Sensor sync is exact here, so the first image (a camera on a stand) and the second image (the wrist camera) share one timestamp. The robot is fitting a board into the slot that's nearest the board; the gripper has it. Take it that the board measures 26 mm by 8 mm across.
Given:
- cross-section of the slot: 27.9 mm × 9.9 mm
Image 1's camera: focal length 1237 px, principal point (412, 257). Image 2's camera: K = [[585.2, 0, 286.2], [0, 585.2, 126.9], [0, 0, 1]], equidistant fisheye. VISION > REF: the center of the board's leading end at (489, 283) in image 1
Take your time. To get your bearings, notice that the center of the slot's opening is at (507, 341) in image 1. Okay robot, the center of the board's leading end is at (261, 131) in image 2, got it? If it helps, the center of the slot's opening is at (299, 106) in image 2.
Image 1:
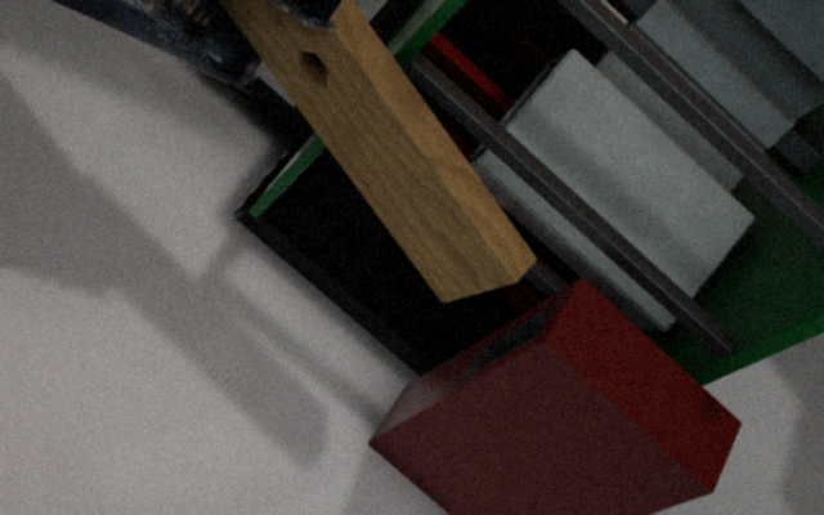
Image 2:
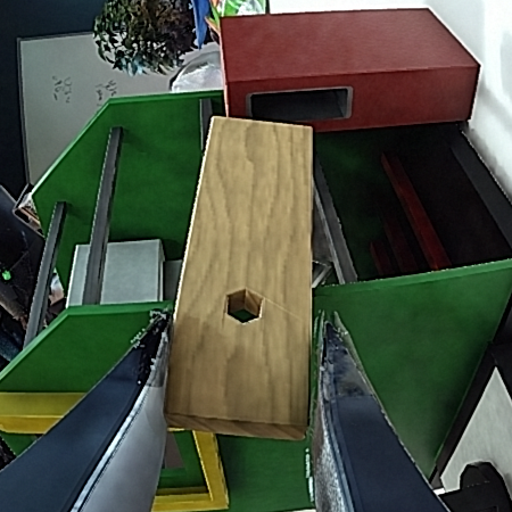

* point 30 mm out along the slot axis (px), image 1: (404, 249)
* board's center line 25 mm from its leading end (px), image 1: (418, 185)
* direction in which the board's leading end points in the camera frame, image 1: [0.58, 0.79, 0.20]
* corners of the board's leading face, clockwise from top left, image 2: (212, 114), (312, 125), (308, 148), (211, 137)
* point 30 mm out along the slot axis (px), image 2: (319, 169)
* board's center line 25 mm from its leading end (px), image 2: (254, 201)
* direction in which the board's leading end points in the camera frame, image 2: [0.03, -0.64, 0.77]
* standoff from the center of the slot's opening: 13.7 mm
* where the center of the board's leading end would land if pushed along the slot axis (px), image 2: (256, 104)
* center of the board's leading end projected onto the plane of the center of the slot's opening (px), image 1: (537, 326)

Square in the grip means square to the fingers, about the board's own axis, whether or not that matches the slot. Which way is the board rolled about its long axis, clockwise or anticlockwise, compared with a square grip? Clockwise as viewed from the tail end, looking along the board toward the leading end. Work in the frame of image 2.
clockwise

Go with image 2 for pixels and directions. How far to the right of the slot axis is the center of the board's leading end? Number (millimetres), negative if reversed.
-11.9

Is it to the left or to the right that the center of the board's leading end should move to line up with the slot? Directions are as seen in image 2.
right

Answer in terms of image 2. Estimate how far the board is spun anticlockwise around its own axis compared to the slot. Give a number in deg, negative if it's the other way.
-6

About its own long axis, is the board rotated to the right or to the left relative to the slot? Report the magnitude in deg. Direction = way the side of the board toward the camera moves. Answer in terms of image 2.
right, 6°

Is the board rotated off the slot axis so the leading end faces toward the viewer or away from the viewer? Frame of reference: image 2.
toward

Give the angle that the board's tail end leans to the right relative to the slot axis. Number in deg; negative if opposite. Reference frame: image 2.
-11

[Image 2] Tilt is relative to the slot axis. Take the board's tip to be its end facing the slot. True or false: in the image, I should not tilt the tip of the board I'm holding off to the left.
False

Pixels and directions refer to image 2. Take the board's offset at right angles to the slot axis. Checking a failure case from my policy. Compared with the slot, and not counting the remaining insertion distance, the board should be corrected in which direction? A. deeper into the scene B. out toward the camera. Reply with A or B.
A

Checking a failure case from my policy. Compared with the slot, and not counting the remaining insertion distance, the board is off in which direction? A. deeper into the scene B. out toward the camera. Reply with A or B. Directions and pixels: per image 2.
B

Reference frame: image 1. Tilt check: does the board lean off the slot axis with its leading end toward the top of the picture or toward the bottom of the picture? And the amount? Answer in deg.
down, 11°

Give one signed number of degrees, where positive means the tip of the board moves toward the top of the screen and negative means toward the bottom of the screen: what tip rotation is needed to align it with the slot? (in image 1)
11
